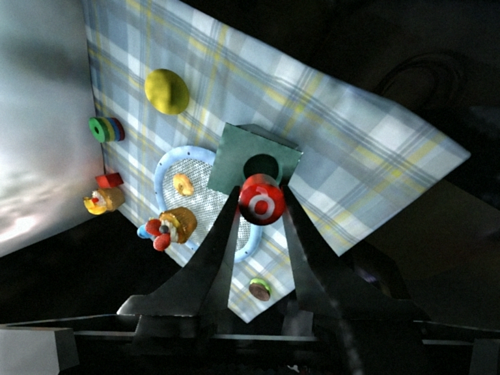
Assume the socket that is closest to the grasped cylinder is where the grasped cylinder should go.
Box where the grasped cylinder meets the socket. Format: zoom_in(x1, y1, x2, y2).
zoom_in(220, 120, 350, 250)
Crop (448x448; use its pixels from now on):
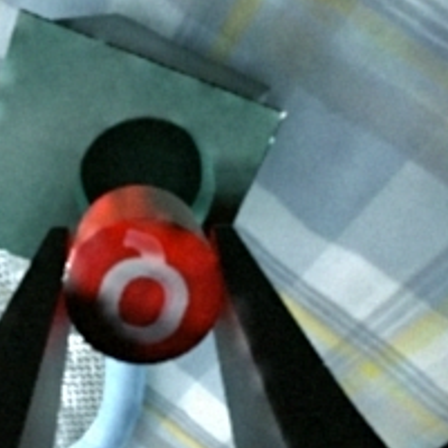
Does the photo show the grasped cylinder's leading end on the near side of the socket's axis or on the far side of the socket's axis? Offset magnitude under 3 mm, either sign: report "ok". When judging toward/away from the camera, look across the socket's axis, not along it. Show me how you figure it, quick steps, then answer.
Leading end at (139, 246), socket at (144, 187)
Gap along the axis ≈ 4.0 mm
Pushed straight in, it lands at (138, 241)
Its miss has a component of 51.7 px to the far side
Scale that way ≈ 4.05 px/mm
Offset = 51.7 / 4.05 = 12.8 mm
So: Far side
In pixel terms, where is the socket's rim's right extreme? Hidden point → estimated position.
(213, 174)
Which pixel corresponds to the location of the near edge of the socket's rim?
(132, 118)
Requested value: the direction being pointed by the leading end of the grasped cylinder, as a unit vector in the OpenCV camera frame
[0.04, -0.29, 0.96]
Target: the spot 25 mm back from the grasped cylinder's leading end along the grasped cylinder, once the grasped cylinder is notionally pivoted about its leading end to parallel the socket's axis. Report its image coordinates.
(144, 287)
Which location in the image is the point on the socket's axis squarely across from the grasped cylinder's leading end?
(145, 191)
